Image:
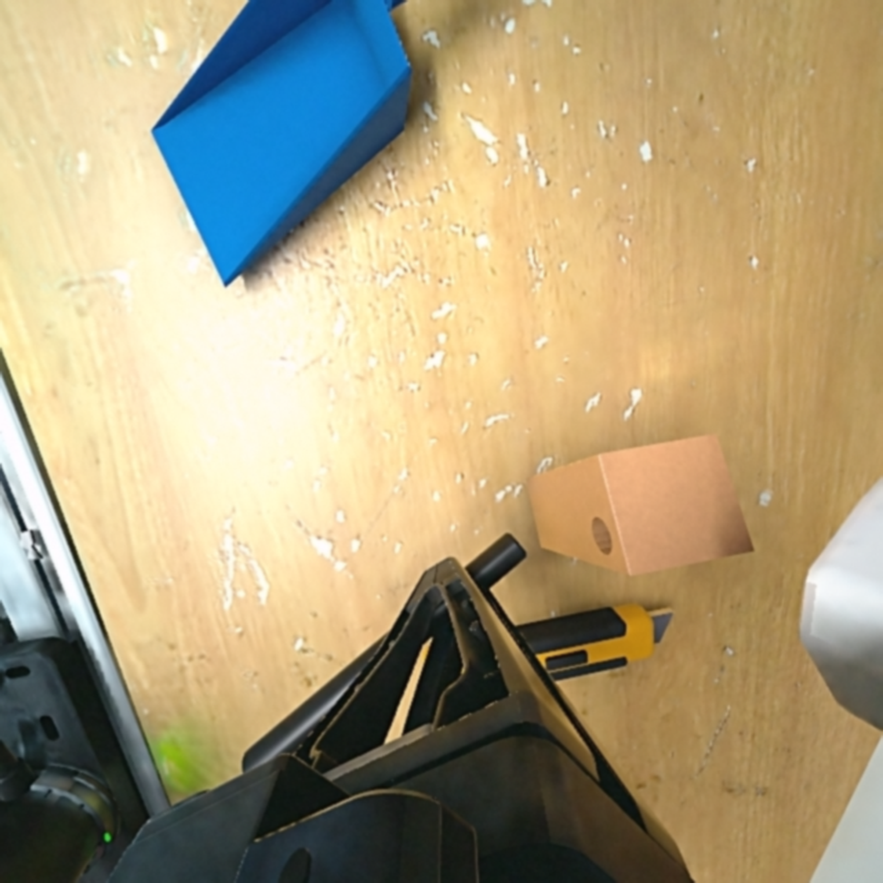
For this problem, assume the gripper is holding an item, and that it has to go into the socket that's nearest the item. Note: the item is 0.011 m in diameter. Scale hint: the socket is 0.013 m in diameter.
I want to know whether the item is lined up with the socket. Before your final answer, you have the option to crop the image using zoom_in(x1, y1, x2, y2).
zoom_in(420, 450, 620, 650)
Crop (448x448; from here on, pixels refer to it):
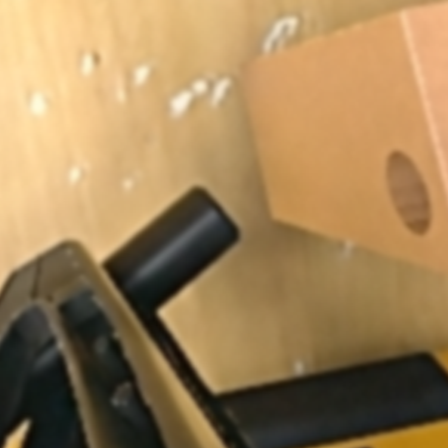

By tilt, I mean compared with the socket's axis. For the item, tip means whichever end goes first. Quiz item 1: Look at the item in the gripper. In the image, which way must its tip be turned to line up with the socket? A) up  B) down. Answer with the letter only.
B

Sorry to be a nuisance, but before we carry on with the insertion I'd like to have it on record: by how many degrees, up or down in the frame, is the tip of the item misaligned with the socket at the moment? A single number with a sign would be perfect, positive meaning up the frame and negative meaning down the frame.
+28°
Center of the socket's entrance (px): [407, 192]
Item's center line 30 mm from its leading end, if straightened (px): [32, 243]
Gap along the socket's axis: 28.5 mm
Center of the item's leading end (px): [221, 207]
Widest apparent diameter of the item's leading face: 73 px
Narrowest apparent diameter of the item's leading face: 1 px

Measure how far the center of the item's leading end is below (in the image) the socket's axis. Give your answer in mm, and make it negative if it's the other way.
-2.9

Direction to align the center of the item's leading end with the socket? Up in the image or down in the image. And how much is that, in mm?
Down, 2.9 mm

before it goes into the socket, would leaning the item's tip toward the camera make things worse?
yes

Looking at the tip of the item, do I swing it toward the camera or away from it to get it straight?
Away
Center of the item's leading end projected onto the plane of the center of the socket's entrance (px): [394, 174]
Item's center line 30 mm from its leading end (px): [73, 332]
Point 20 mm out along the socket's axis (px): [283, 216]
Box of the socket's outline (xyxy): [386, 150, 431, 235]

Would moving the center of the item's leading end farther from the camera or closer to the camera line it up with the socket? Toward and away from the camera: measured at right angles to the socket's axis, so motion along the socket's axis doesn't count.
Closer

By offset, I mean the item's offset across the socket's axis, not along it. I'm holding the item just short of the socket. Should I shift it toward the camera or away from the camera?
I should shift it toward the camera.
